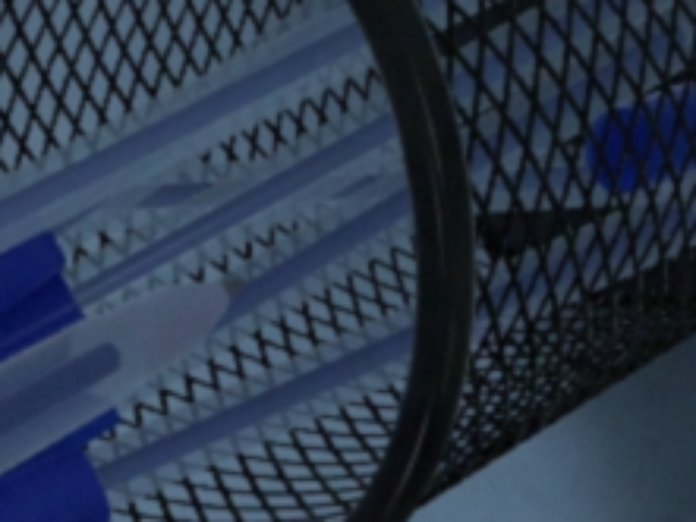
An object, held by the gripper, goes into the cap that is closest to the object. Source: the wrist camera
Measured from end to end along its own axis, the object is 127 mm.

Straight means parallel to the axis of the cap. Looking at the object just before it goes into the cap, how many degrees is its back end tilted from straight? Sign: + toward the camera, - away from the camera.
+15°
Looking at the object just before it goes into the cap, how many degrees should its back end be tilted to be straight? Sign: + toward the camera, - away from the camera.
-15°
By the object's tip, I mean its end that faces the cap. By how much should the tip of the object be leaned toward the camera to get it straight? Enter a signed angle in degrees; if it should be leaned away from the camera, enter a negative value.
15°
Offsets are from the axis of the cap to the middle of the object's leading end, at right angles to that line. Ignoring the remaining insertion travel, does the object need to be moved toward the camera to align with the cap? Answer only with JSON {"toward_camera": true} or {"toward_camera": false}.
{"toward_camera": true}
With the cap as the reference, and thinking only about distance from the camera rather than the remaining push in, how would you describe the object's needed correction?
Closer to the camera
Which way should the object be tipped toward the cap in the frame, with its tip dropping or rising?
dropping
